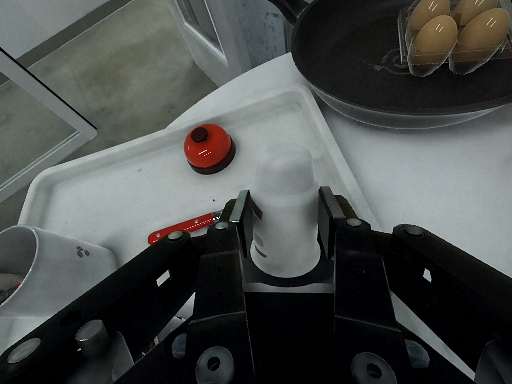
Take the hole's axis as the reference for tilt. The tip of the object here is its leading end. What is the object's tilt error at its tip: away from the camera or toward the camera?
The tip is off by 11° toward the camera.
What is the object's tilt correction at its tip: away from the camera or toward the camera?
The tip needs 11° away from the camera.
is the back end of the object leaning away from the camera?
yes
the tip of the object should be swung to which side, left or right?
left
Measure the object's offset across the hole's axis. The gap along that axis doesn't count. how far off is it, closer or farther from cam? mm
closer, 10.1 mm
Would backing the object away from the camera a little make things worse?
No
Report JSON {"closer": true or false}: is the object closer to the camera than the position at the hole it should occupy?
{"closer": true}
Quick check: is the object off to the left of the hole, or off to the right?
It's off to the left.
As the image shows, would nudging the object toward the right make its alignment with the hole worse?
No
